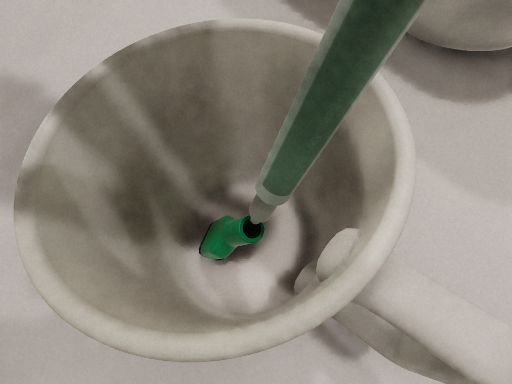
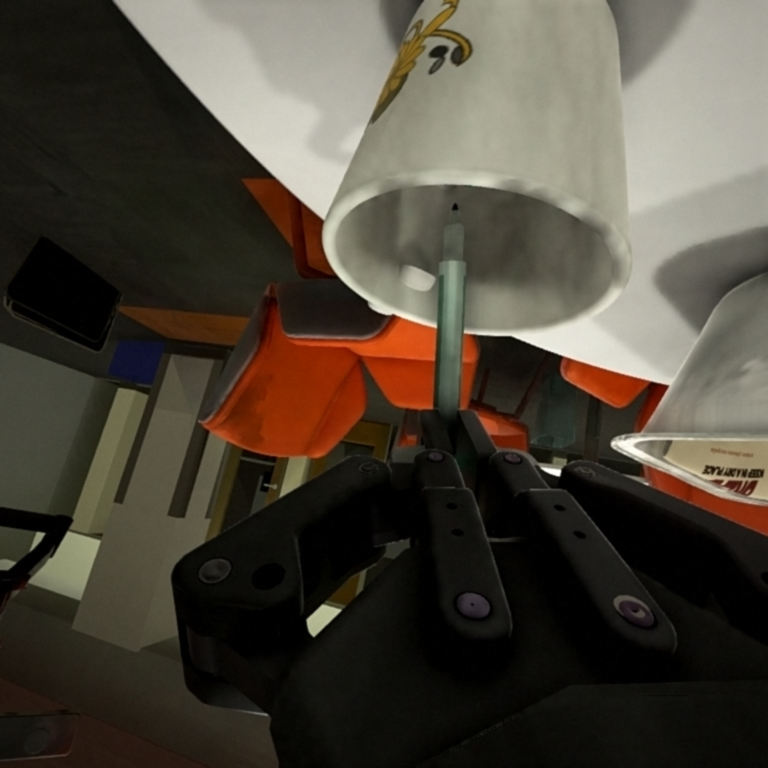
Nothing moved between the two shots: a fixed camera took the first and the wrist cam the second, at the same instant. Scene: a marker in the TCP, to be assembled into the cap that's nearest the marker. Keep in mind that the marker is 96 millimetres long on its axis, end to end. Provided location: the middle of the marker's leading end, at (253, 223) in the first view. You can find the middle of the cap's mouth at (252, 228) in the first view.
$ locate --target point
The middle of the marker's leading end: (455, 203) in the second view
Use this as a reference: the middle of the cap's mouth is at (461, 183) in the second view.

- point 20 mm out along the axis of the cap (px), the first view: (280, 219)
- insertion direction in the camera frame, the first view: [-0.42, 0.24, 0.87]
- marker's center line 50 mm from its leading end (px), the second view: (449, 341)
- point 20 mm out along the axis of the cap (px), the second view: (446, 239)
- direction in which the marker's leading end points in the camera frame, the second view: [0.03, -1.00, -0.07]
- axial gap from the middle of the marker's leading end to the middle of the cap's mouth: 7 mm
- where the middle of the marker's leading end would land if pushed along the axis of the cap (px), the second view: (460, 182)
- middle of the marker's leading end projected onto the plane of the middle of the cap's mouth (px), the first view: (244, 226)
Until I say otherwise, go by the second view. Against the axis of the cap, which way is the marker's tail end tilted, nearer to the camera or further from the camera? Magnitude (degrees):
nearer, 14°
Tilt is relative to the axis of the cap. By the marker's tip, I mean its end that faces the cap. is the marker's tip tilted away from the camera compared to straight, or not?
yes
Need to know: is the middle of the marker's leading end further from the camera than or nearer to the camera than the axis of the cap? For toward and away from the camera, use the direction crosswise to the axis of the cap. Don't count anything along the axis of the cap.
nearer
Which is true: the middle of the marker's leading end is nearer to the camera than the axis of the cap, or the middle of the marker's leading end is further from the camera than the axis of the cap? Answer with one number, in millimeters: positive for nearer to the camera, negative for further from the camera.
3
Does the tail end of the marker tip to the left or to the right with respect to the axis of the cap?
right
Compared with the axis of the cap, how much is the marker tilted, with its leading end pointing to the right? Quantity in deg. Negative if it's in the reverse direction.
-13
